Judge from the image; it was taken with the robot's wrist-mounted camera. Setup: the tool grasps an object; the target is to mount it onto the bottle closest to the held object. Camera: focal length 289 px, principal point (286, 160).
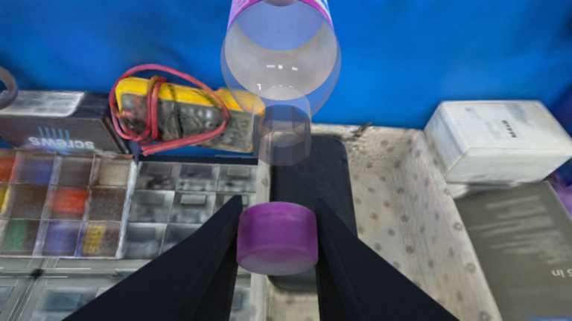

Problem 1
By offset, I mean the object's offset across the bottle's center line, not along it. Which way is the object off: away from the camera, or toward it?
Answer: away
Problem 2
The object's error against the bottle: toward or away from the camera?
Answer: Away
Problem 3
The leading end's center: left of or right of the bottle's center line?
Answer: left
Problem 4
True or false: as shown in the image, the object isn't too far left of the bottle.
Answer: False
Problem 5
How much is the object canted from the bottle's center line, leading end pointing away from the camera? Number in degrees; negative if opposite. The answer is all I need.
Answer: 1
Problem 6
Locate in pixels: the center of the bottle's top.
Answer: (281, 148)
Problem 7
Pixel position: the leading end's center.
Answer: (277, 220)
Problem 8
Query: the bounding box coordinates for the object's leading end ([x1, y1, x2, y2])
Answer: [238, 201, 316, 236]
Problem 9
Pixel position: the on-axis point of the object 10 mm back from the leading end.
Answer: (277, 245)
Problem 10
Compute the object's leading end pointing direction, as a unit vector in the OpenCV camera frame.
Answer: [-0.01, -0.79, 0.61]
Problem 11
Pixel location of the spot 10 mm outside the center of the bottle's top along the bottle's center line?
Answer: (282, 169)
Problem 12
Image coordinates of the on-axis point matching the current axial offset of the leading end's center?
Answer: (282, 202)
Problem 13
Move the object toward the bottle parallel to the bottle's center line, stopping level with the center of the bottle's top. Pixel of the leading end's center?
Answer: (277, 169)
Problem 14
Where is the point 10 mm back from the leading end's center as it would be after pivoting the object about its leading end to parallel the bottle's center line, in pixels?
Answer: (277, 245)
